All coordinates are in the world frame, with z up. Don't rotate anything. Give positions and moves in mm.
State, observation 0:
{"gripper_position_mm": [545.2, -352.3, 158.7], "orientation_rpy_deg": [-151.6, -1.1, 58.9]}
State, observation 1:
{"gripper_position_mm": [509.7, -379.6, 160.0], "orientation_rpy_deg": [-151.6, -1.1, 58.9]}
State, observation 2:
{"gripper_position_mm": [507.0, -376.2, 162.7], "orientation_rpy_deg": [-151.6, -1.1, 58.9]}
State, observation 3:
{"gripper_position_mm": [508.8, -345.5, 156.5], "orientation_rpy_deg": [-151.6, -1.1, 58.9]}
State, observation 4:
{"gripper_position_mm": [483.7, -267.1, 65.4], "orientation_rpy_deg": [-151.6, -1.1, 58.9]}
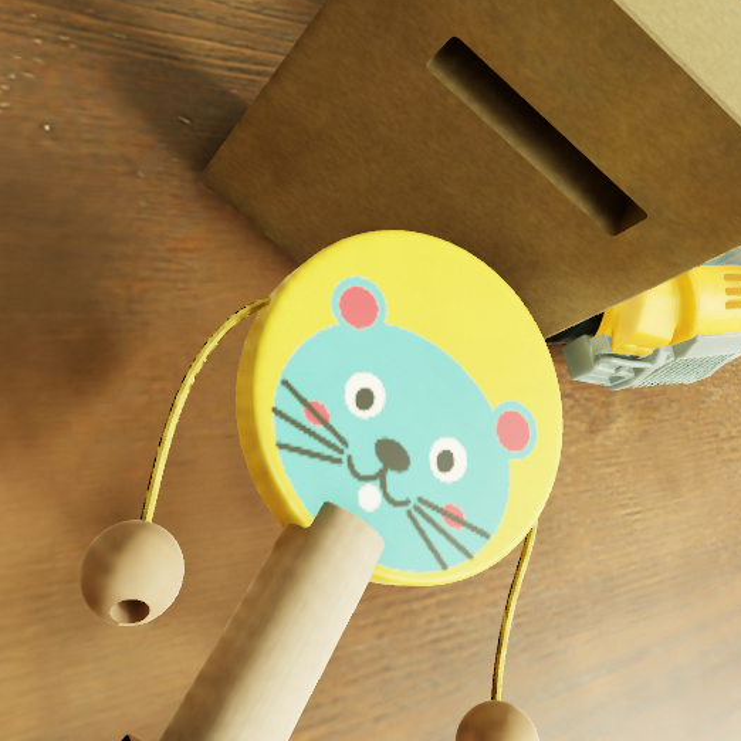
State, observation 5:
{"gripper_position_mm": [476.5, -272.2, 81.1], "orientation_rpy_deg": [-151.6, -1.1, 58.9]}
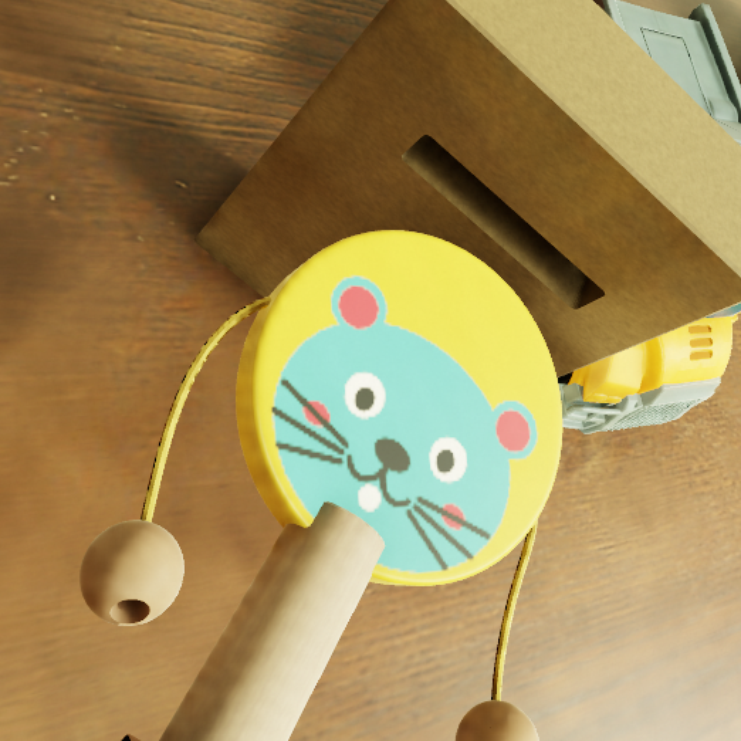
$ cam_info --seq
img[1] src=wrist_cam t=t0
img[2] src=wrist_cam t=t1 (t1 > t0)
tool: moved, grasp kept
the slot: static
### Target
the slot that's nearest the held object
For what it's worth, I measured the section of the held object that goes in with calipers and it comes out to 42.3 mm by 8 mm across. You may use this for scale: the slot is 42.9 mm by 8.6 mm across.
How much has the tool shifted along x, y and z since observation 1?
[-33.2, 107.4, -78.9]
